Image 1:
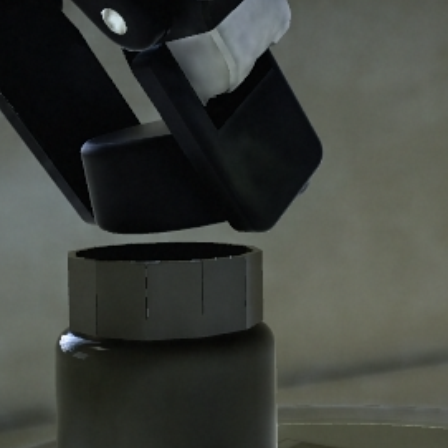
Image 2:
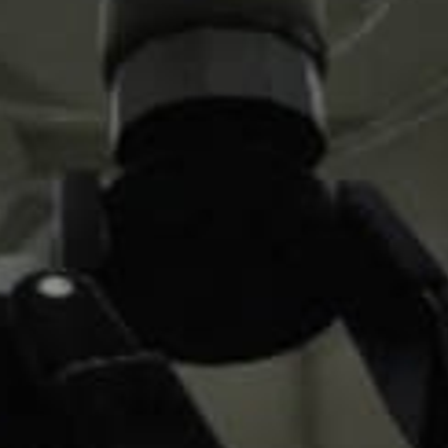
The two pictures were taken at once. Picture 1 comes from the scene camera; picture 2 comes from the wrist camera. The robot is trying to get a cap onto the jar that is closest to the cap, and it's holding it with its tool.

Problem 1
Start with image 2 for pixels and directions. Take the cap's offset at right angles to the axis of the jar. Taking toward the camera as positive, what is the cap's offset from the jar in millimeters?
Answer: -10 mm
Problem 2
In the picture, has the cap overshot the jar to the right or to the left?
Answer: It has overshot to the left.
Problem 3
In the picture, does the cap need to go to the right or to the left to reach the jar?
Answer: It needs to go to the right.
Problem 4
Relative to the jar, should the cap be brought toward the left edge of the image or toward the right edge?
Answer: It should be brought toward the right edge.
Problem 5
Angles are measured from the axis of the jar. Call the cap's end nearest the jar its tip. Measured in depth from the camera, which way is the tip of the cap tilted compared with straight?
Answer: Away from the camera
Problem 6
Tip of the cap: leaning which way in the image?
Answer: Left
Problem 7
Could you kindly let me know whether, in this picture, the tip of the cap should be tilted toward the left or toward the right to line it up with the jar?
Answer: The tip should be tilted toward the right.
